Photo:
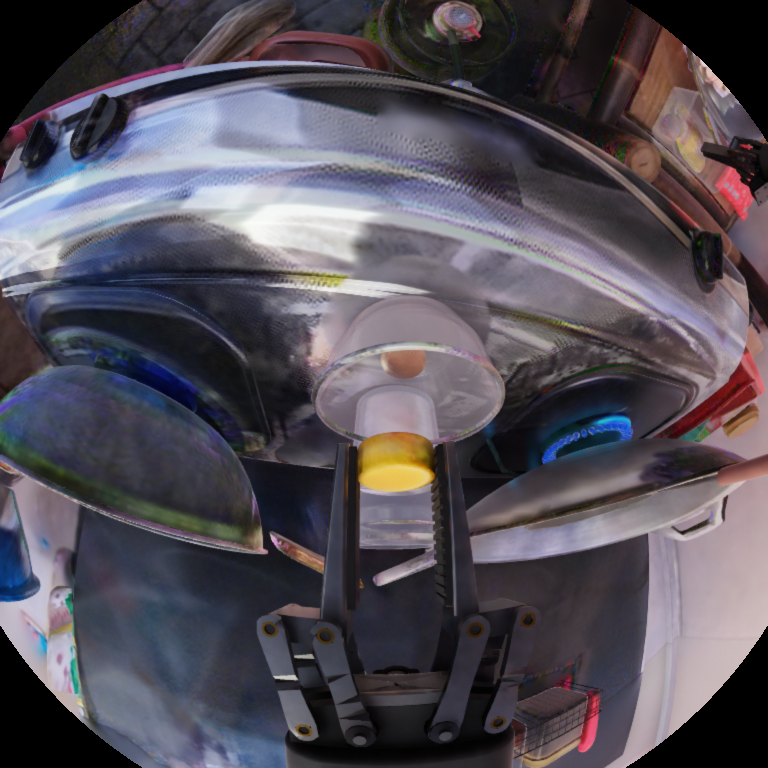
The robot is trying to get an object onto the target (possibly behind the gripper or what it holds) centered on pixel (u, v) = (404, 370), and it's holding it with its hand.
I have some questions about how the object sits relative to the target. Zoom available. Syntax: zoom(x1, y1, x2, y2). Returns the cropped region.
zoom(270, 290, 500, 520)
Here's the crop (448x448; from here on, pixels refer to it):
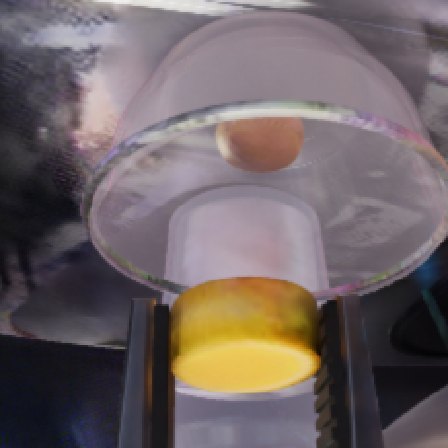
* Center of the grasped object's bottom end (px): (244, 310)
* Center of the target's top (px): (261, 157)
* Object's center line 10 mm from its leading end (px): (244, 352)
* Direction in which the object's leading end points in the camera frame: [0.01, -0.77, 0.63]
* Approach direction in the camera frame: [0.01, -0.83, 0.56]
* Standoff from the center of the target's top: 46.4 mm
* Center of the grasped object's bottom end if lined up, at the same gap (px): (265, 321)
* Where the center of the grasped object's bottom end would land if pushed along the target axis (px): (243, 141)
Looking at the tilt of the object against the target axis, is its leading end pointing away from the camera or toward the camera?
Away
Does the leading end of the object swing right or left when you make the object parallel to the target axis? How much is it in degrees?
Right, 1°
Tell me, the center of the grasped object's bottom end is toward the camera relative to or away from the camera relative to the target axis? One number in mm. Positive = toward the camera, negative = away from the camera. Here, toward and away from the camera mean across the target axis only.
7.2
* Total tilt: 5°
